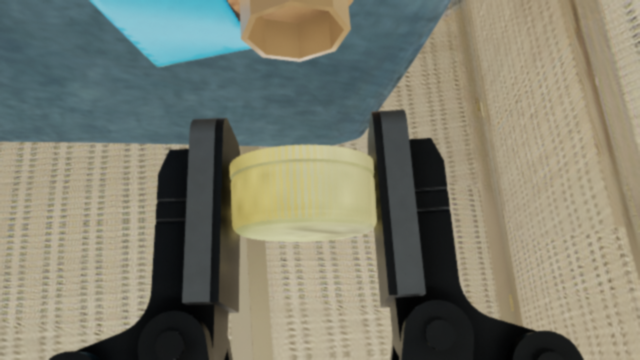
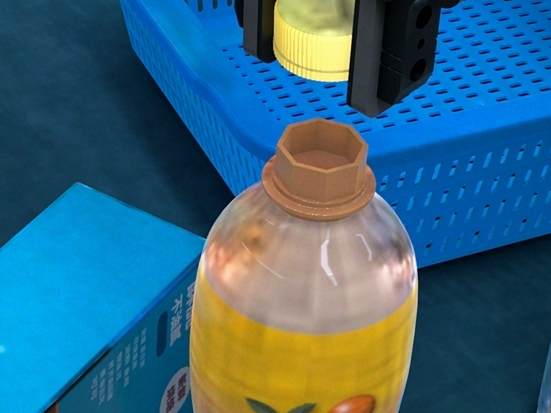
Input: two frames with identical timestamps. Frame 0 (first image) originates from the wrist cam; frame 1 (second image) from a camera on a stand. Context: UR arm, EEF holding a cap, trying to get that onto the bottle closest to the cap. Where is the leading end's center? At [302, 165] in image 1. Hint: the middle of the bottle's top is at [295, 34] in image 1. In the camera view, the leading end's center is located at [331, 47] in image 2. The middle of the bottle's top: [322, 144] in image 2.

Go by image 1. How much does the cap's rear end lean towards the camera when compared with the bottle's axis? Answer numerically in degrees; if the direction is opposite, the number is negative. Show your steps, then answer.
Leading end at [302, 165]
10 mm back along its center line: [303, 212]
If it were straight, that would be at [304, 211]
The difference has a component of 1.0 px farther from the camera
At about 1.27 px/mm, that's 1.0 / 1.27 = 0.8 mm
Its rear end leans asin(0.8 / 10) = 5° that way, so its leading end points closer to the camera
Answer: -5

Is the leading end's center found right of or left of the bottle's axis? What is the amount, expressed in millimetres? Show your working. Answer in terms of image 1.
Leading end at [302, 165], bottle at [295, 34]
Gap along the axis ≈ 31.9 mm
Pushed straight on, it lands at [294, 34]
Its miss has a component of 1.1 px left
Scale that way ≈ 4.38 px/mm
Offset = 1.1 / 4.38 = 0.3 mm
Answer: 0.3 mm left

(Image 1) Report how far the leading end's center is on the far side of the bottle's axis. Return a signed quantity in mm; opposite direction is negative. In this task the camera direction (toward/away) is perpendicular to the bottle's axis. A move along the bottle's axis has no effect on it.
0.1

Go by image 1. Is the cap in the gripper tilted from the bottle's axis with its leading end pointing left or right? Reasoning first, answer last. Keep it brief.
Leading end at [302, 165]
10 mm back along its center line: [303, 212]
If it were straight, that would be at [304, 211]
The difference has a component of 1.5 px left
At about 4.84 px/mm, that's 1.5 / 4.84 = 0.3 mm
Its rear end leans asin(0.3 / 10) = 2° that way, so its leading end points right
Answer: right
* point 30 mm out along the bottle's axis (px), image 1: [302, 157]
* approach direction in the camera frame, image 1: [-0.07, -0.95, 0.31]
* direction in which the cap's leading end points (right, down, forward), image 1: [-0.03, -0.97, 0.24]
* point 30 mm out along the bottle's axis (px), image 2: [331, 53]
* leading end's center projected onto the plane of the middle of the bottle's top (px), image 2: [321, 144]
